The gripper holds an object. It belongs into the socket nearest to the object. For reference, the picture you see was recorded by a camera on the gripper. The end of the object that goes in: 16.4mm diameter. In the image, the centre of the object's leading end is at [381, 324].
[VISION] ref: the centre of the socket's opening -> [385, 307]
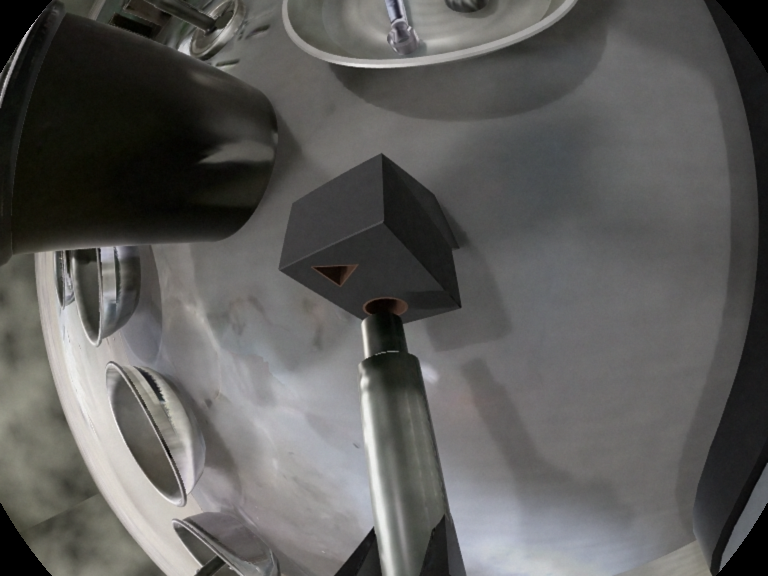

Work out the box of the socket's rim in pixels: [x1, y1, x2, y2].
[364, 298, 405, 316]
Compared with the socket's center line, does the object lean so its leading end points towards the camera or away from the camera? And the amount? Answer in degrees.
11° away
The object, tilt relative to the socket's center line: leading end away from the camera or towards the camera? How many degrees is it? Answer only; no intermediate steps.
11° away
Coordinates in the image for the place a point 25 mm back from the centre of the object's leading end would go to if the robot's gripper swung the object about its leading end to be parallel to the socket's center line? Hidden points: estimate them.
[383, 386]
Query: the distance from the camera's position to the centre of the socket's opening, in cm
13.0 cm
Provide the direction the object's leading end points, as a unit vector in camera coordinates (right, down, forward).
[-0.13, -0.74, 0.66]
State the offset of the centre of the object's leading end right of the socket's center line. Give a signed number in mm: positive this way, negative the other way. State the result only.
-1.7
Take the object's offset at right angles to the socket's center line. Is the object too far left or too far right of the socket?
left
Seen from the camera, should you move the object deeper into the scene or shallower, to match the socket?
Deeper
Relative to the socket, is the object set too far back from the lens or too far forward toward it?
Too far forward toward the lens, 5.4 mm.
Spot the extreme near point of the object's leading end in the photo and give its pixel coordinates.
[380, 312]
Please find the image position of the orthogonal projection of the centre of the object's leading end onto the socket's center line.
[386, 329]
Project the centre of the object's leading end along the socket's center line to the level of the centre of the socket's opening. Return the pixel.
[381, 302]
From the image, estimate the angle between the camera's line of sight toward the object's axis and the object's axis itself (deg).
56
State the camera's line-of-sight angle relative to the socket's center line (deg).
64
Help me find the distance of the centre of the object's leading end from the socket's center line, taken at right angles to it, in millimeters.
5.6
